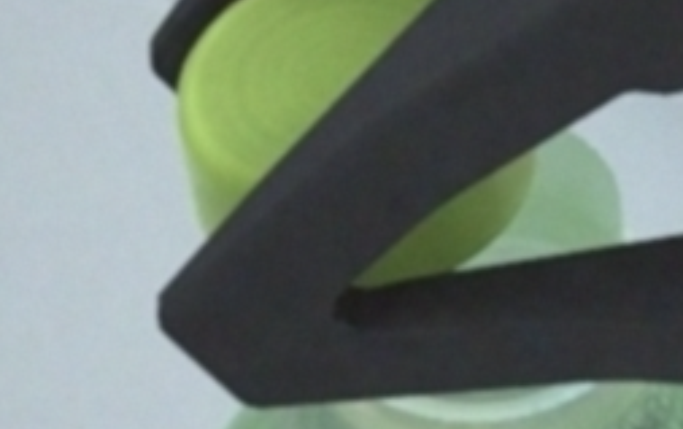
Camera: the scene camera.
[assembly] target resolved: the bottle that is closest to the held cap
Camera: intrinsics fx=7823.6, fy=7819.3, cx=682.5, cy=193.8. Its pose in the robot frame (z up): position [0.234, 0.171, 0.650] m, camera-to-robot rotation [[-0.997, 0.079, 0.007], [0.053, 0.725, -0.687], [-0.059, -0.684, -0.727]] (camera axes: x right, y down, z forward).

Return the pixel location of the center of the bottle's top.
[475, 215]

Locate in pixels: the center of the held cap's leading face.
[363, 169]

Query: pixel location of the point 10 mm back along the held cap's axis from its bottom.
[346, 90]

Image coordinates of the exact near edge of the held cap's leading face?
[378, 296]

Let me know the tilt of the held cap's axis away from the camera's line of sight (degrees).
44 degrees

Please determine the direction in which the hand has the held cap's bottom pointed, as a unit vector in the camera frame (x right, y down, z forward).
[0.12, 0.68, 0.73]

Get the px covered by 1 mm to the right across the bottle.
11.5

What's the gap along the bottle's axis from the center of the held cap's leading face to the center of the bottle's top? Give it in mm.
7 mm

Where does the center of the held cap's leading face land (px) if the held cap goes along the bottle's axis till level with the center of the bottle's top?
[371, 225]

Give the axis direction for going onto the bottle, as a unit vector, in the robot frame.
[0.00, 0.00, -1.00]

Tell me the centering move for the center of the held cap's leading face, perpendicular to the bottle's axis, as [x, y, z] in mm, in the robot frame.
[-9.1, -0.2, 0.0]

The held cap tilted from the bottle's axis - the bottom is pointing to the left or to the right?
Right

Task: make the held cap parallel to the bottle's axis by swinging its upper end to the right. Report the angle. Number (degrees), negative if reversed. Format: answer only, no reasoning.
3

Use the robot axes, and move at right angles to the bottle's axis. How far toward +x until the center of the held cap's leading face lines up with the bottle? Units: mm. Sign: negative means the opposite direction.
-9

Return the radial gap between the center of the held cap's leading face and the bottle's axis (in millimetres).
9 mm
